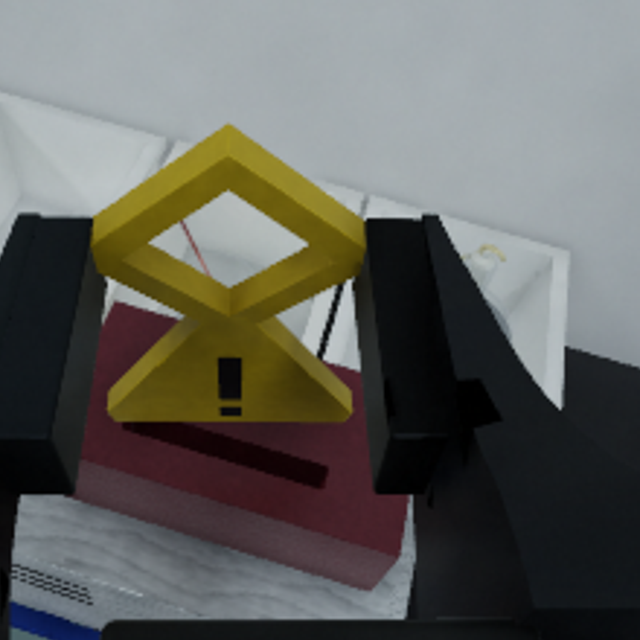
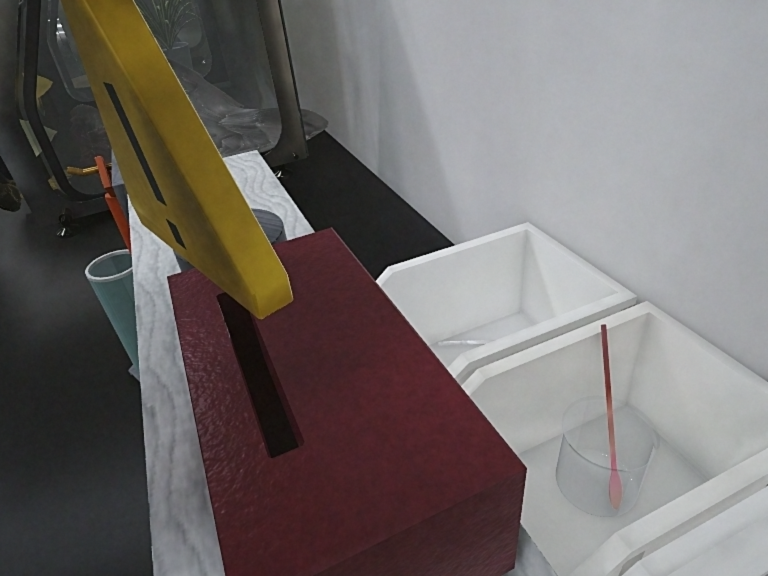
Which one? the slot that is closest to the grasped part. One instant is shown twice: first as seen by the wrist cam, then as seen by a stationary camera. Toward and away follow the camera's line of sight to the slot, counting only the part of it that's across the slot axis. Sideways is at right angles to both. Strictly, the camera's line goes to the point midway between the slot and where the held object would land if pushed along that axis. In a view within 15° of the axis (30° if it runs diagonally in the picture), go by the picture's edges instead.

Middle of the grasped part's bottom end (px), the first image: [230, 410]
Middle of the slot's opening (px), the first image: [225, 447]
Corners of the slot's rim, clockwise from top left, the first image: [130, 406], [329, 466], [323, 490], [120, 428]
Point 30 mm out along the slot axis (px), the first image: [231, 401]
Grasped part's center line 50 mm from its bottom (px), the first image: [229, 310]
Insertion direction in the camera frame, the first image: [-0.09, 0.58, 0.81]
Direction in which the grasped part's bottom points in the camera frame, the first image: [-0.03, 0.55, 0.84]
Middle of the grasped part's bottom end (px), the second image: [205, 257]
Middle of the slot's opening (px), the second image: [252, 356]
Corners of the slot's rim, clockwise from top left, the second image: [215, 295], [241, 287], [305, 444], [269, 459]
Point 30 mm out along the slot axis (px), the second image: [218, 253]
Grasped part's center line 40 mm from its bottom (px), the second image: [117, 51]
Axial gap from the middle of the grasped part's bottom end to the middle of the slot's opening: 30 mm
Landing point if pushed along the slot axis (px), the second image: [242, 362]
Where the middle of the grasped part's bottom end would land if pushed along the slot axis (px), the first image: [224, 456]
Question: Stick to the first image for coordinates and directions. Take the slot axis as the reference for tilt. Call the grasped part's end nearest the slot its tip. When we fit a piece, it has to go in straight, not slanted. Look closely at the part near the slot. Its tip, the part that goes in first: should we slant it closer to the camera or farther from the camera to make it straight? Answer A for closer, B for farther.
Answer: A
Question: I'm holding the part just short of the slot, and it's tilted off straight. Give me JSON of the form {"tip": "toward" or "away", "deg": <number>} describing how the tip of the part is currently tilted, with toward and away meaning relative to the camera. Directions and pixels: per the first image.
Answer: {"tip": "away", "deg": 3}
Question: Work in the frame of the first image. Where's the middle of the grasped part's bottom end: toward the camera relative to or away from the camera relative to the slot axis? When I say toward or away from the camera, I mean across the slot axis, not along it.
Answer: Toward
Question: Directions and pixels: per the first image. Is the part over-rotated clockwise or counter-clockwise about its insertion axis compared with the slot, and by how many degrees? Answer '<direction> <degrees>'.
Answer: counter-clockwise 16
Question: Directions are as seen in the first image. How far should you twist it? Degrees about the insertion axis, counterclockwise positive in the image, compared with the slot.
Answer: -16
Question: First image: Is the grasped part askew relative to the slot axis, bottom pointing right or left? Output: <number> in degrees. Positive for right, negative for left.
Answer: 3
